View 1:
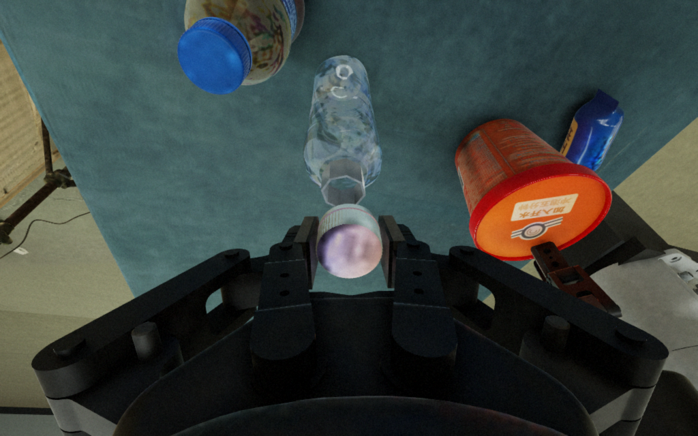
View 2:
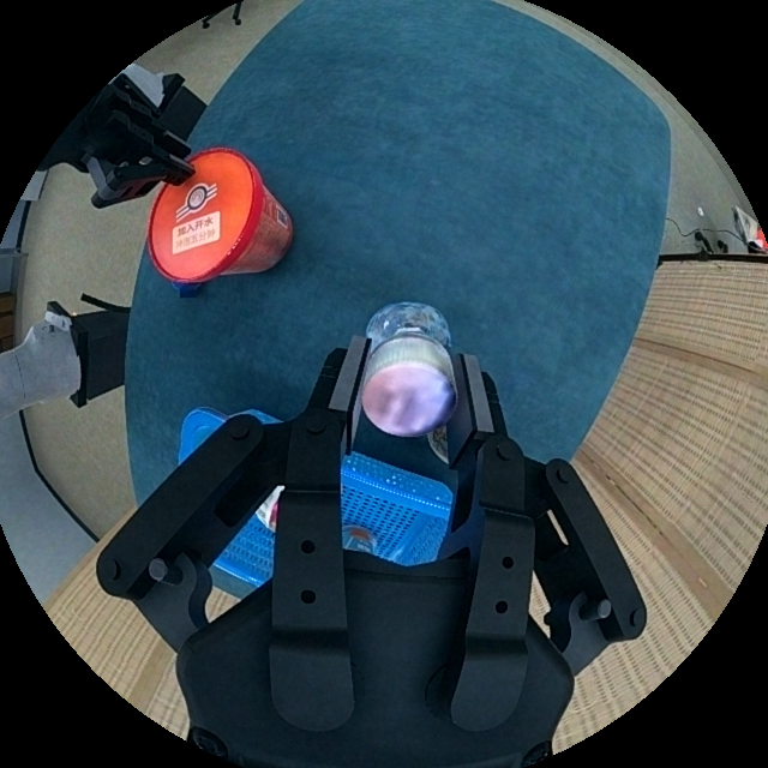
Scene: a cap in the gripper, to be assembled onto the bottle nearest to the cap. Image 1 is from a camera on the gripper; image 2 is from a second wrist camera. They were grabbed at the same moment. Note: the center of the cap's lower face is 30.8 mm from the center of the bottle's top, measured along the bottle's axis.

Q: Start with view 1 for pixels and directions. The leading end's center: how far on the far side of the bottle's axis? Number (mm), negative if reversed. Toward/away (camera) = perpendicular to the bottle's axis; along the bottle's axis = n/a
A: 0
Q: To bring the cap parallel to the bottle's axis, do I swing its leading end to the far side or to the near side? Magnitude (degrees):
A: near side, 18 degrees
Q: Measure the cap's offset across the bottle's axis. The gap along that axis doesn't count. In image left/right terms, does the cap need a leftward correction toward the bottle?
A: Yes
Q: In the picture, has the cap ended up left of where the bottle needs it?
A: No
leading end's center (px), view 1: (348, 231)
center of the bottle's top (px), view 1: (343, 193)
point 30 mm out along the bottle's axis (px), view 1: (344, 230)
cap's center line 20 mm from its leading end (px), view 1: (349, 252)
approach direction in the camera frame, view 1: [-0.02, -0.71, 0.70]
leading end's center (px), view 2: (409, 371)
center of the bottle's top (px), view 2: (411, 357)
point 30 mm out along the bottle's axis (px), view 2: (415, 372)
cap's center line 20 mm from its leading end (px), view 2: (409, 404)
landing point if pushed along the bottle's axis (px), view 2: (406, 355)
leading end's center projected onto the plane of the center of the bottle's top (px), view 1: (347, 193)
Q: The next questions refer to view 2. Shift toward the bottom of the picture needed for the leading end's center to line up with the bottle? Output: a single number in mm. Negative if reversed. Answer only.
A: +1
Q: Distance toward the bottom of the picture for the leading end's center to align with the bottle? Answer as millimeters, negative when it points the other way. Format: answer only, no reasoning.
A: +1
